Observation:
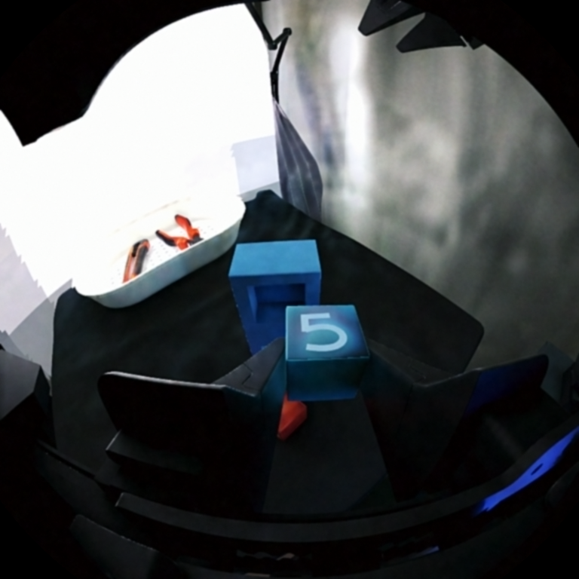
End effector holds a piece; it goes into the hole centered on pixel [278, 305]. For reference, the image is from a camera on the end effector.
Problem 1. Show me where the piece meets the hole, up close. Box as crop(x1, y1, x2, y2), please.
crop(220, 250, 420, 450)
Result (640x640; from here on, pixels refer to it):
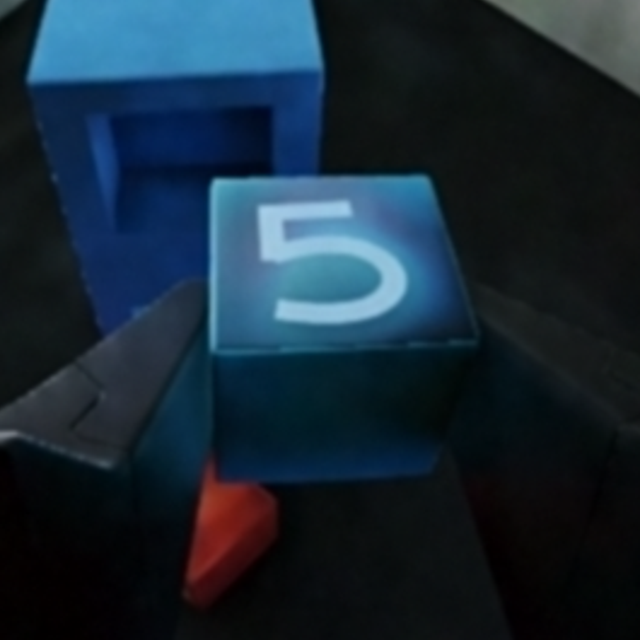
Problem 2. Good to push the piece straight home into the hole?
Not yet. Tilt the piece's back end 8 degrees away from the viewer, pivoting on its leading end. Turn it 2 degrees anticlockwise, as seen from its back end. Shift the piece 19.8 mm to the left and 10.5 mm away from the viewer. Then slide it straight in.
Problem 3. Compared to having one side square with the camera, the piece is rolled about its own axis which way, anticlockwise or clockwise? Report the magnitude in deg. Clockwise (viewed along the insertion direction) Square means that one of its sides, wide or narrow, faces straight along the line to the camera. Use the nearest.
10 degrees clockwise
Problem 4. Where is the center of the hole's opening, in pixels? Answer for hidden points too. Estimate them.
(188, 175)
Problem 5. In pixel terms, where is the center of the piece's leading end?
(314, 253)
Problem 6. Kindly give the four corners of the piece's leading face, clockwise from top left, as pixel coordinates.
(211, 176), (429, 173), (399, 316), (214, 321)
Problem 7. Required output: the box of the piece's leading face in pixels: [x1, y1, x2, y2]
[211, 173, 429, 321]
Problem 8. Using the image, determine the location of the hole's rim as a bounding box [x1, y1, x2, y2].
[84, 104, 278, 234]
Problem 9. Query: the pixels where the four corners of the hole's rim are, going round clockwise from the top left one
(84, 114), (278, 104), (277, 228), (112, 234)
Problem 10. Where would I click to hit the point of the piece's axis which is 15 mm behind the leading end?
(325, 331)
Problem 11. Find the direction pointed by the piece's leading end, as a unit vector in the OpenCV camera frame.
[-0.01, -0.58, 0.82]
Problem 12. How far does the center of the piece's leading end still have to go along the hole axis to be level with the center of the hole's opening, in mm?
26.7 mm
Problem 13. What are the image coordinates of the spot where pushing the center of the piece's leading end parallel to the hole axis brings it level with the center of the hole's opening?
(299, 127)
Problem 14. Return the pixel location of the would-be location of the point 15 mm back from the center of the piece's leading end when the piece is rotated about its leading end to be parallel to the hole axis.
(324, 341)
